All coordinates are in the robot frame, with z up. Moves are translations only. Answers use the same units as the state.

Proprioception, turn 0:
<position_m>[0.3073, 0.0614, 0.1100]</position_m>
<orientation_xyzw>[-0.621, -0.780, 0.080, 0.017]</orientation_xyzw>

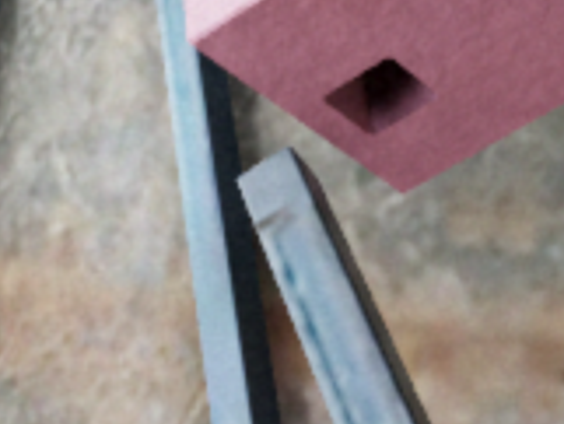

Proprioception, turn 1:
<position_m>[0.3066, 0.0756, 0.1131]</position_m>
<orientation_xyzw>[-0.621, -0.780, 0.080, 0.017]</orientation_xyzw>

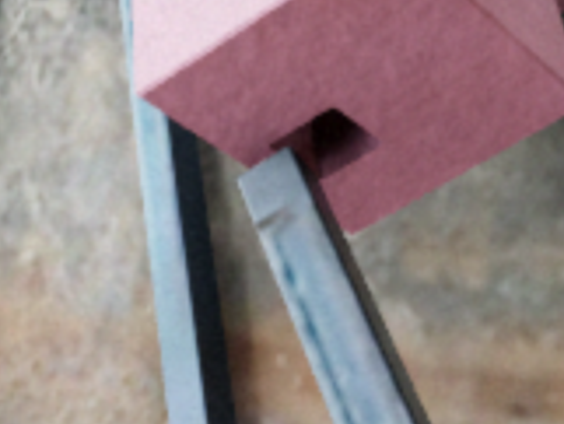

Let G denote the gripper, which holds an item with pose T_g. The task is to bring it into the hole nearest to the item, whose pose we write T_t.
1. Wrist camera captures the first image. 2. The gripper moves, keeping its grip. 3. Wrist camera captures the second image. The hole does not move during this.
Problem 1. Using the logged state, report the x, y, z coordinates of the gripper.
[0.3066, 0.0756, 0.1131]
